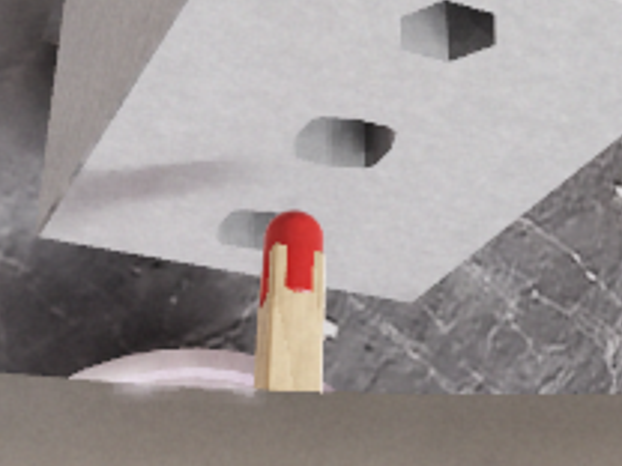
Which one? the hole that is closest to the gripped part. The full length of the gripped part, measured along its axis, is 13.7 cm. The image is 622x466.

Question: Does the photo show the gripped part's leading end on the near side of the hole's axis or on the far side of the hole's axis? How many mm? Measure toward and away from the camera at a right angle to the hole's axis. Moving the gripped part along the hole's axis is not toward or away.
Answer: Near side, 0.4 mm

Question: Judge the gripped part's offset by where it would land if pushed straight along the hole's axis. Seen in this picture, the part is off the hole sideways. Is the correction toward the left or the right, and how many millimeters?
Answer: Toward the right, 5.9 mm

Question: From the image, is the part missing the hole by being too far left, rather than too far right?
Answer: Yes

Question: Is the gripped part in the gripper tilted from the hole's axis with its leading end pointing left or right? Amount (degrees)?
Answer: Right, 1°

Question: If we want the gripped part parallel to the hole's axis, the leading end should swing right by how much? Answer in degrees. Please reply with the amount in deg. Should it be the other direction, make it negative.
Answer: -1

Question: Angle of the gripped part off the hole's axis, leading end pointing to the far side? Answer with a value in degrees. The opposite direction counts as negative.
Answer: 14

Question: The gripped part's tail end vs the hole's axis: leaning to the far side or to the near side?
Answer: Near side

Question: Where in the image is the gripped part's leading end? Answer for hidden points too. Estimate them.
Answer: (295, 217)

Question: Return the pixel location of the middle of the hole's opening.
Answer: (343, 143)

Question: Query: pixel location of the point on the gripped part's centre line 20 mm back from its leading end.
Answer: (288, 352)

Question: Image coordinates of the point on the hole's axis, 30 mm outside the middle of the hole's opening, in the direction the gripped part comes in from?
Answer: (343, 368)

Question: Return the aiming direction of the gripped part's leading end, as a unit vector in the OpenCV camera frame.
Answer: [-0.04, -0.71, 0.71]

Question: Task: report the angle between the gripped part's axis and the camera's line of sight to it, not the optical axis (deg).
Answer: 49°

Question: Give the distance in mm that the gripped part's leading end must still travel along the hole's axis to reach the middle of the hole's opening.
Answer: 10.6 mm

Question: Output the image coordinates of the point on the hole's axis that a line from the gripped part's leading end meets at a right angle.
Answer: (343, 218)

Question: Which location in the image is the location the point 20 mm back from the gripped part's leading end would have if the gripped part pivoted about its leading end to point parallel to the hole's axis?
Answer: (291, 373)

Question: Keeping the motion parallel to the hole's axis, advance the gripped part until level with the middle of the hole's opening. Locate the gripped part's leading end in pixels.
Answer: (296, 141)
